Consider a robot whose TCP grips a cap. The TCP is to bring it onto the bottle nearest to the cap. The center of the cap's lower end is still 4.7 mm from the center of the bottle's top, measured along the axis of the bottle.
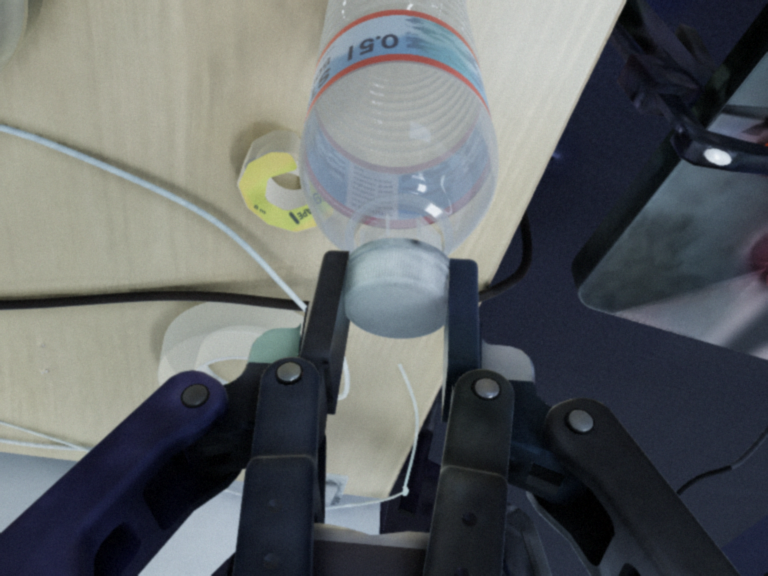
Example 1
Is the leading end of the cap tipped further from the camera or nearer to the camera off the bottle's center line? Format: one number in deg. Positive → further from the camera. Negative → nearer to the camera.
-10.3
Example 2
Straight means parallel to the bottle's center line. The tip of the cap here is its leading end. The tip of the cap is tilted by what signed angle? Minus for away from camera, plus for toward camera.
+10.3°
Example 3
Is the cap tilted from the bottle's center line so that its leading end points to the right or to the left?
Right
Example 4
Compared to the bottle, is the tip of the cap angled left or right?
Right.
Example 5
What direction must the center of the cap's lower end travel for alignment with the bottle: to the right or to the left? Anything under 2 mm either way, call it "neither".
neither
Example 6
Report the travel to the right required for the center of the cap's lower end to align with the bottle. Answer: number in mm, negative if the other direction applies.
-0.1
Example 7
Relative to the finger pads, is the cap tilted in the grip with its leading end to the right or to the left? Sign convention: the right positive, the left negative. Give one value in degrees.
-0.4
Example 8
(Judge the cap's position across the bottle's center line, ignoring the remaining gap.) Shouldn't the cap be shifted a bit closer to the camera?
No
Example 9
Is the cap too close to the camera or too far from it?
Too close
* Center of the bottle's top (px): [399, 265]
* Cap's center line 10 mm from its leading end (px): [397, 304]
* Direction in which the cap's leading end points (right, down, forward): [0.08, -0.81, 0.58]
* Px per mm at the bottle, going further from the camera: 2.8
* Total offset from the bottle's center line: 1.7 mm
